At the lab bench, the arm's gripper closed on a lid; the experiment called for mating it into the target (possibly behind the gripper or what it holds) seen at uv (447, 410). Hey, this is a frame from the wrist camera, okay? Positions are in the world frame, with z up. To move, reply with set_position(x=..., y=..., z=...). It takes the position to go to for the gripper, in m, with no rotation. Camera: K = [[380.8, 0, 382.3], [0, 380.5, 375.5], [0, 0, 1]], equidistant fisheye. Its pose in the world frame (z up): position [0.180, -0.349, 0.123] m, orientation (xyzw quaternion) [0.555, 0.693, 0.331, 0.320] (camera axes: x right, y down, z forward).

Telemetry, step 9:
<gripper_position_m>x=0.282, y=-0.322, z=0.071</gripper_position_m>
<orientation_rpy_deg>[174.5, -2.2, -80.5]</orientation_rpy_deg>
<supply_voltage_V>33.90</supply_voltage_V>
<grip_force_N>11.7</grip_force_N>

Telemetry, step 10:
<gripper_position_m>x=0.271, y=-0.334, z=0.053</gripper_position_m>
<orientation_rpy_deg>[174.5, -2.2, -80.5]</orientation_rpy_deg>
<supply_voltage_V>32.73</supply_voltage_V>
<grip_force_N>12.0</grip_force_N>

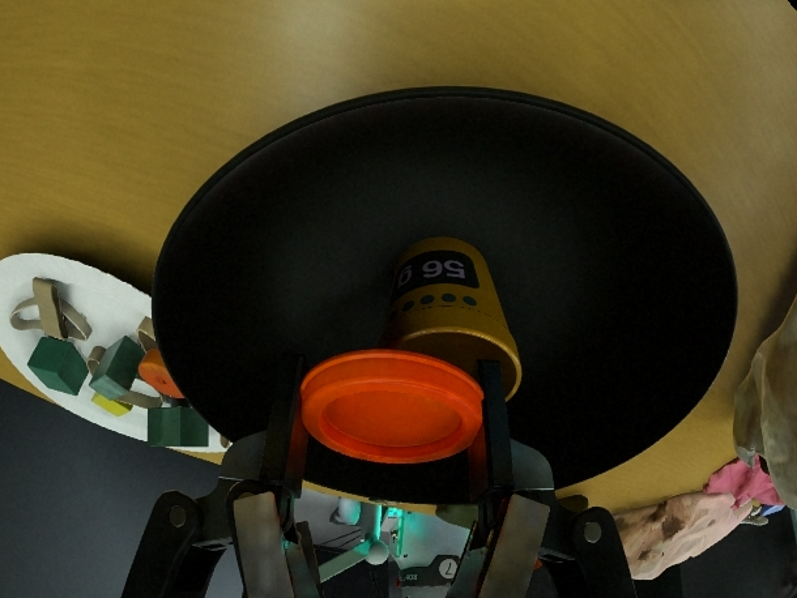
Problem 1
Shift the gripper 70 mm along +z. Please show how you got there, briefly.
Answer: Now at x=0.271, y=-0.334, z=0.053
Move by x=0.000, y=0.000, z=0.070
x: 0.271 + 0.000 = 0.271
y: -0.334 + 0.000 = -0.334
z: 0.053 + 0.070 = 0.123
So: set_position(x=0.271, y=-0.334, z=0.123)

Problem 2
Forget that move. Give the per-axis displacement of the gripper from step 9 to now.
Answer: x=-0.011, y=-0.012, z=-0.018

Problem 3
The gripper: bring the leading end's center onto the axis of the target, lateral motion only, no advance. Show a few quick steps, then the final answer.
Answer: Now at x=0.271, y=-0.334, z=0.053
Move by x=0.000, y=0.016, z=0.000
x: 0.271 + 0.000 = 0.271
y: -0.334 + 0.016 = -0.318
z: 0.053 + 0.000 = 0.053
So: set_position(x=0.271, y=-0.318, z=0.053)
